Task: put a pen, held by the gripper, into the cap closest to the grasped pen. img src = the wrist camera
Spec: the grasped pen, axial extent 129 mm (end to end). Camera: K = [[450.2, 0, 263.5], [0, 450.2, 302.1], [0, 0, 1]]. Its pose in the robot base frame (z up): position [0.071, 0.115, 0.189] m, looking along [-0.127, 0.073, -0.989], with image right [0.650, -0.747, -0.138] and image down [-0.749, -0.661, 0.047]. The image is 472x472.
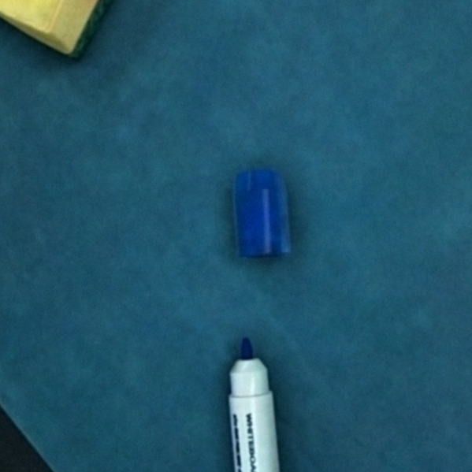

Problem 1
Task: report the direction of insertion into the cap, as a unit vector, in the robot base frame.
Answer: [0.70, 0.71, 0.01]
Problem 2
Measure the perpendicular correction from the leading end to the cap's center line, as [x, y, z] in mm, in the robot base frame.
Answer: [6.3, -6.2, -1.8]
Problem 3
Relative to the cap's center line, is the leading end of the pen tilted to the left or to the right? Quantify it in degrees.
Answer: left, 0.7°
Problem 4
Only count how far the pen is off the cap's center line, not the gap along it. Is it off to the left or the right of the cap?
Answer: left
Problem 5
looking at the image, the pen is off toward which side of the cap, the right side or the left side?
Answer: the left side
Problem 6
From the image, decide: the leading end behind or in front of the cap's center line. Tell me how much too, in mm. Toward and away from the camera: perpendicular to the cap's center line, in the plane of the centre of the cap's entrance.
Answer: Unclear from this view: somewhere between 12.0 mm in front and 14.0 mm behind. A closer look or another angle would help.
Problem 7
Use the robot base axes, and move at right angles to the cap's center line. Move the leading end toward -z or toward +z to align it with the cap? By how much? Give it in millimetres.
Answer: Hard to tell from this view: somewhere between 6.0 mm -z and 5.0 mm +z. I'd look again from closer, or from another side.
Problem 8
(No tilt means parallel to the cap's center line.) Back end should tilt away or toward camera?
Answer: away
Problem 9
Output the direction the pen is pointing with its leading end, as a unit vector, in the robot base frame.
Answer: [0.68, 0.73, -0.10]
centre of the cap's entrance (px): [264, 256]
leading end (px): [245, 337]
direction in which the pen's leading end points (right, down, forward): [-0.09, -0.99, 0.06]
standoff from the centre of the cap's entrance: 28.8 mm
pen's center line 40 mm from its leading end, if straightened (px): [254, 445]
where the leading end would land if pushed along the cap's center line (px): [239, 258]
